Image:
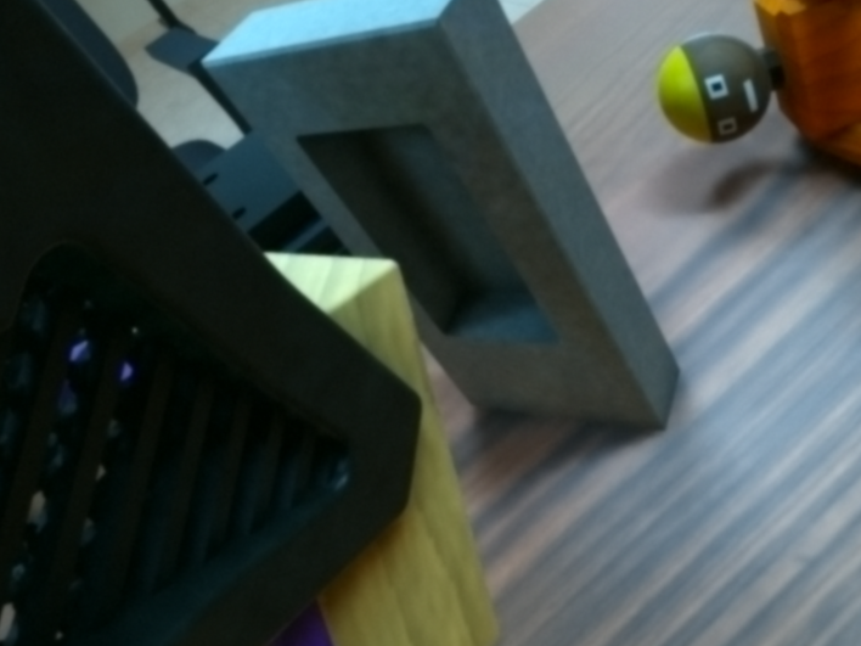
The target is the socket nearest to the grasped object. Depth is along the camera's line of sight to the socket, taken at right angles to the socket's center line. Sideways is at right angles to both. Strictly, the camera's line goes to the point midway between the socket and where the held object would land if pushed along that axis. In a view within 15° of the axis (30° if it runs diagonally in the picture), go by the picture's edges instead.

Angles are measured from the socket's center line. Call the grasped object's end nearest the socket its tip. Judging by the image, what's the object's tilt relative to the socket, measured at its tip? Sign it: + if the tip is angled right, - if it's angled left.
17.7°

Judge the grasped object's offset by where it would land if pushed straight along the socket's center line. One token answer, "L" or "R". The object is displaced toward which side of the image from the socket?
R

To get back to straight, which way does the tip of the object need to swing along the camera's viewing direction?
Toward the camera

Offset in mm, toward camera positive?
14 mm

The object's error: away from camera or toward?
Toward the camera.

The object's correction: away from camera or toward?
Away from the camera.
